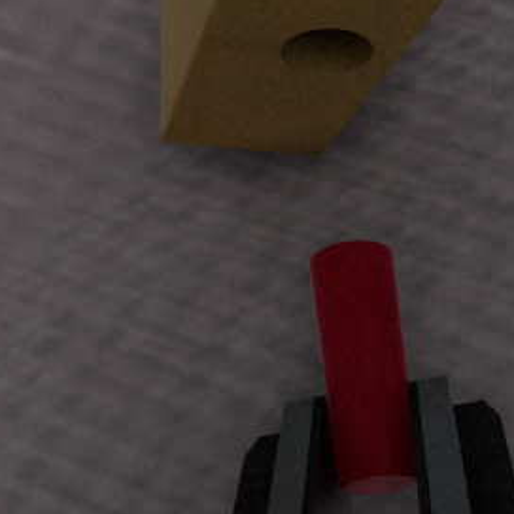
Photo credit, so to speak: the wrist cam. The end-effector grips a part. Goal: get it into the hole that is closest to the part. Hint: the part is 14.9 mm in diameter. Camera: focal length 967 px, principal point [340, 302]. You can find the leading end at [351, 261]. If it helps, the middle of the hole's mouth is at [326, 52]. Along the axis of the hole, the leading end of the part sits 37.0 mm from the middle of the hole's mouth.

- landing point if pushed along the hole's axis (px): [342, 70]
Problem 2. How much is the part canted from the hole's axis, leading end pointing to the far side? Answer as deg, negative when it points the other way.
11
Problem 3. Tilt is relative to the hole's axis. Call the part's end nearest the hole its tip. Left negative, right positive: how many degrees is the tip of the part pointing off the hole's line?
-4°
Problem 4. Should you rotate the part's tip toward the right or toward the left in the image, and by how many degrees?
Toward the right, 4°
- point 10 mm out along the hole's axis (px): [329, 104]
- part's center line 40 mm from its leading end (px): [379, 483]
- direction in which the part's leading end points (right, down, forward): [-0.11, -0.90, 0.42]
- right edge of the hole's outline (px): [373, 50]
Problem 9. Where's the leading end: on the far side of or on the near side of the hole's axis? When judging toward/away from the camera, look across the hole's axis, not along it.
far side
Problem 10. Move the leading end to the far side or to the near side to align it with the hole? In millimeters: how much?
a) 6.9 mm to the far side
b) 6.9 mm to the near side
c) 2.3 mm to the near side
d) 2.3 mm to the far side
b
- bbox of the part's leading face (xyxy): [309, 240, 392, 280]
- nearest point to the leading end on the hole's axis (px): [335, 250]
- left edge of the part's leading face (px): [308, 265]
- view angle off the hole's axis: 62 degrees
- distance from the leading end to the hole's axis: 7.4 mm
